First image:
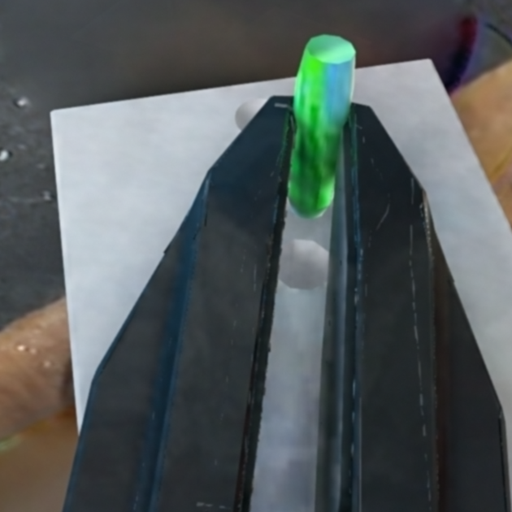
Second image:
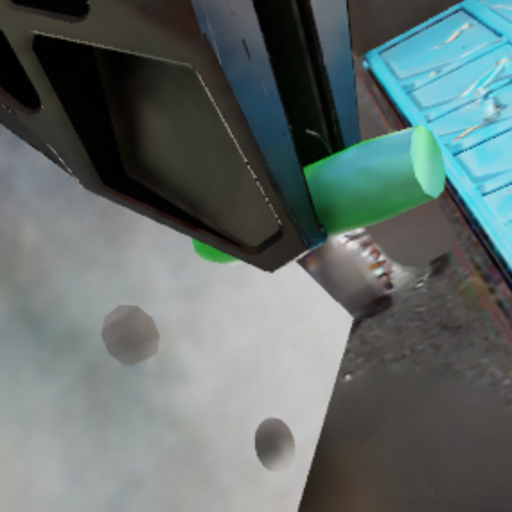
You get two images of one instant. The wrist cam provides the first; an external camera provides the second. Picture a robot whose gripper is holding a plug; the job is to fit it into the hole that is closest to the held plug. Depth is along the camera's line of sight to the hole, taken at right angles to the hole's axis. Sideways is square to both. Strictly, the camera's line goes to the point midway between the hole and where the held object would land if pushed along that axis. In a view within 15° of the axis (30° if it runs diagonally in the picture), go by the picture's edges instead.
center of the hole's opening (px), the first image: x=302, y=264
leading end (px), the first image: x=307, y=206
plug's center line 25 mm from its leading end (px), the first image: x=333, y=58
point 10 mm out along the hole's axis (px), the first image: x=307, y=229
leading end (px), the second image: x=208, y=241
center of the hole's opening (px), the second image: x=131, y=335
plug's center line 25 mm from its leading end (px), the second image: x=411, y=169
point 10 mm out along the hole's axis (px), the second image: x=168, y=314
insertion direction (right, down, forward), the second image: [-0.62, 0.24, 0.75]
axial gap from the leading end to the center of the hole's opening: 23.0 mm
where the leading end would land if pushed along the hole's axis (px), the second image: x=114, y=305
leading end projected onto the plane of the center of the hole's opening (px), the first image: x=295, y=291
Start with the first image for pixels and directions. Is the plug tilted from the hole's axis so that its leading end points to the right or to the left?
left
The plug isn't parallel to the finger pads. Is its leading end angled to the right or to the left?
left
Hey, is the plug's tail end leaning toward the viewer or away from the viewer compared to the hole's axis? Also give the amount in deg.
away, 10 deg
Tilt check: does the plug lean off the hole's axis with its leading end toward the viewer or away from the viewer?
toward
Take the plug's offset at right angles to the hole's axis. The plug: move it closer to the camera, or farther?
Farther
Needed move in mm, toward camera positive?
-4.9 mm
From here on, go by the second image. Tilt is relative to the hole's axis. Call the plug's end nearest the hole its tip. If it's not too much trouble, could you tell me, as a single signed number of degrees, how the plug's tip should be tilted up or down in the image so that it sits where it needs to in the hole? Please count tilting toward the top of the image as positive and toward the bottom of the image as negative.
-10°
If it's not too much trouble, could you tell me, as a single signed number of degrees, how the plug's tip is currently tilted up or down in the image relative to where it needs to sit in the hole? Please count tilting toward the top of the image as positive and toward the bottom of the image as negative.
+10°
